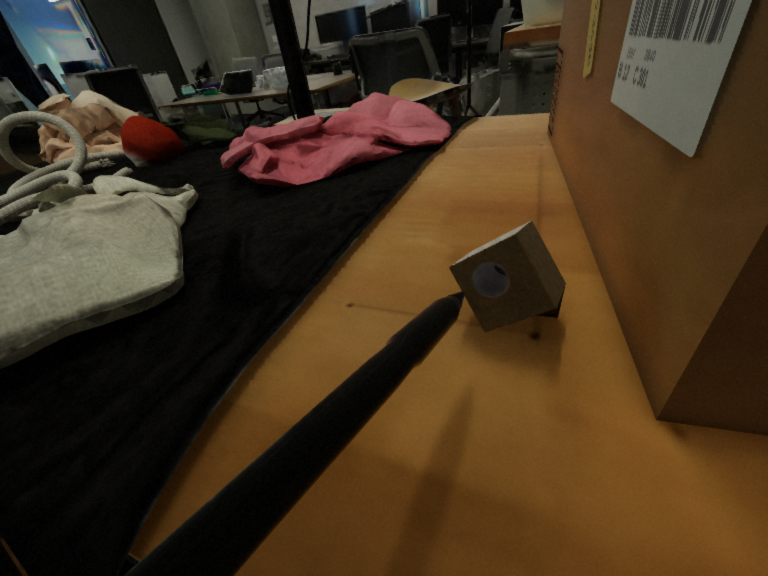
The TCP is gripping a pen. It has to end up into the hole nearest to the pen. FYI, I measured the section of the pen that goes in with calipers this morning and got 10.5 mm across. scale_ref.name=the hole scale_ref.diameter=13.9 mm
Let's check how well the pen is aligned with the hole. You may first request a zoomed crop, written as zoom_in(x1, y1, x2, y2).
zoom_in(410, 230, 540, 360)
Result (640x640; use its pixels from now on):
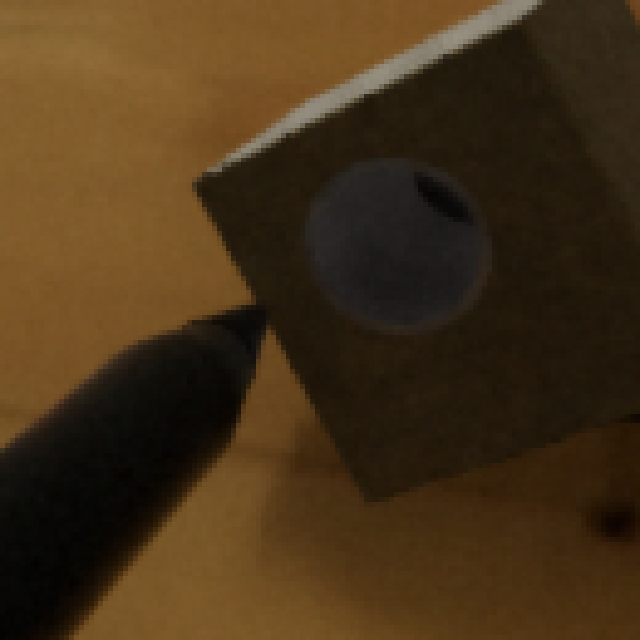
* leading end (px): (255, 316)
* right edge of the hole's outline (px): (480, 262)
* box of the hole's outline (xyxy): [314, 168, 480, 324]
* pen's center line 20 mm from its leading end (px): (156, 415)
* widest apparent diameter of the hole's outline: 169 px
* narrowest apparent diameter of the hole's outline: 154 px
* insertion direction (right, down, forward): [0.53, -0.31, 0.79]
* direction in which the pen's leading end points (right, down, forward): [0.52, -0.32, 0.79]
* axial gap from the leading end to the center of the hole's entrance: 18.2 mm
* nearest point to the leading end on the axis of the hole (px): (327, 317)
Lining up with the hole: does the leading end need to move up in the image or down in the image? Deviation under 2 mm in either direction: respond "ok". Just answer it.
ok
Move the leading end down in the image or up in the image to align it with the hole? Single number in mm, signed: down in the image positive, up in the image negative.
-1.2
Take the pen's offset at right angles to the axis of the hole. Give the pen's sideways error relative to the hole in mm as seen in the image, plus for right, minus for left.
-5.6 mm
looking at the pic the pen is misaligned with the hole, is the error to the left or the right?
to the left
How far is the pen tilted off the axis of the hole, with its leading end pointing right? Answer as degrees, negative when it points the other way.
-1
